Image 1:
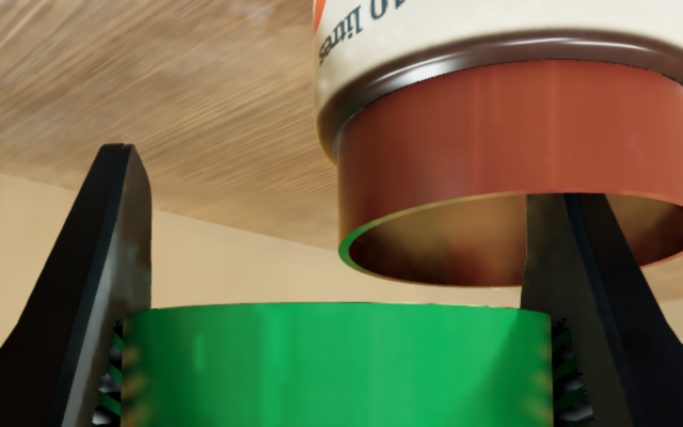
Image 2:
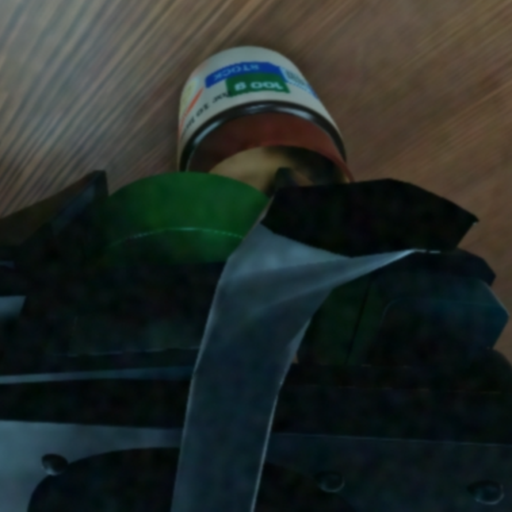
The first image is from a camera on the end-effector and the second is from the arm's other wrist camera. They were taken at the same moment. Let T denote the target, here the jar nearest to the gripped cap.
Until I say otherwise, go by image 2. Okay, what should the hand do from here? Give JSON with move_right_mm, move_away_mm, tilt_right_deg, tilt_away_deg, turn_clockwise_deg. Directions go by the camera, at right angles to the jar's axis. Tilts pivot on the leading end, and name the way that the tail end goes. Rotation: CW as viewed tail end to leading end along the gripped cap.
{"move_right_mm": 30.0, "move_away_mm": -0.6, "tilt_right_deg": 1, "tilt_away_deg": -7, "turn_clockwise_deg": 0}
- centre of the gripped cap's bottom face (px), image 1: (337, 318)
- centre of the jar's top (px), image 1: (519, 249)
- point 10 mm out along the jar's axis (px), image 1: (524, 310)
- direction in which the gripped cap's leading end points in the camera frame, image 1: [0.00, -0.98, 0.19]
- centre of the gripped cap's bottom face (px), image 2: (188, 239)
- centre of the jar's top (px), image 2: (270, 208)
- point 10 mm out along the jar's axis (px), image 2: (275, 229)
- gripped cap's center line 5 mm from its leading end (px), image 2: (188, 251)
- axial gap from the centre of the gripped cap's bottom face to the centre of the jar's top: 10.3 mm
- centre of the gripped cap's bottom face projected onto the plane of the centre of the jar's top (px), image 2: (187, 218)
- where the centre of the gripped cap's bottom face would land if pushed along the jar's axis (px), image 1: (336, 257)
